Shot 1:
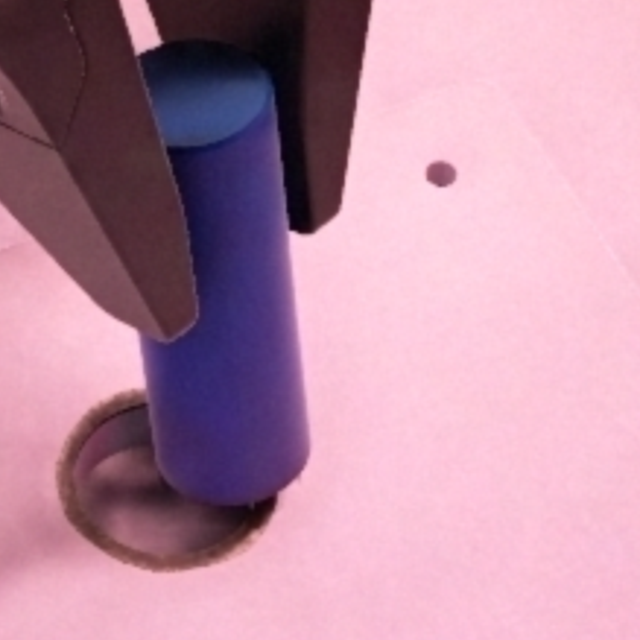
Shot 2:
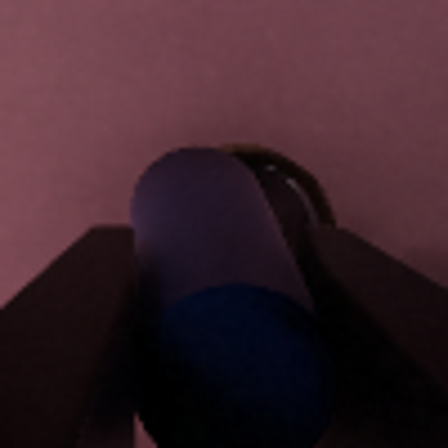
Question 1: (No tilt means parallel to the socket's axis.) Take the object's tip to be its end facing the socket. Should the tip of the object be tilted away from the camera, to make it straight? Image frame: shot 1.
Yes
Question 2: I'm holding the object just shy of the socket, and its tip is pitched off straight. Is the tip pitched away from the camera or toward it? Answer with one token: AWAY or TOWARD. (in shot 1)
TOWARD
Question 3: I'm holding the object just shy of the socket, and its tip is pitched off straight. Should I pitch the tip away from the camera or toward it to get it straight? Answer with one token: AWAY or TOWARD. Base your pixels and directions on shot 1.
AWAY
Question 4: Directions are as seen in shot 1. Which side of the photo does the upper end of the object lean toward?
The left.
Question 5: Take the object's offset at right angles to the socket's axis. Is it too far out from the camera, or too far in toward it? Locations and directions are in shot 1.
Too far out from the camera, 2.1 mm.
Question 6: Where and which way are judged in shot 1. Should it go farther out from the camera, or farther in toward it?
Farther in toward the camera, 2.1 mm.
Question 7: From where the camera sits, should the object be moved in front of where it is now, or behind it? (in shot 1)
in front
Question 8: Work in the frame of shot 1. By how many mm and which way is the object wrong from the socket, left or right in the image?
6.4 mm right
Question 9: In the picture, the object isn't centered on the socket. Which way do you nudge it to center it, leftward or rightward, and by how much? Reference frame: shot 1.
Leftward, 6.4 mm
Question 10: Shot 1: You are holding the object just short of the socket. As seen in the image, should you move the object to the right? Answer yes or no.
No
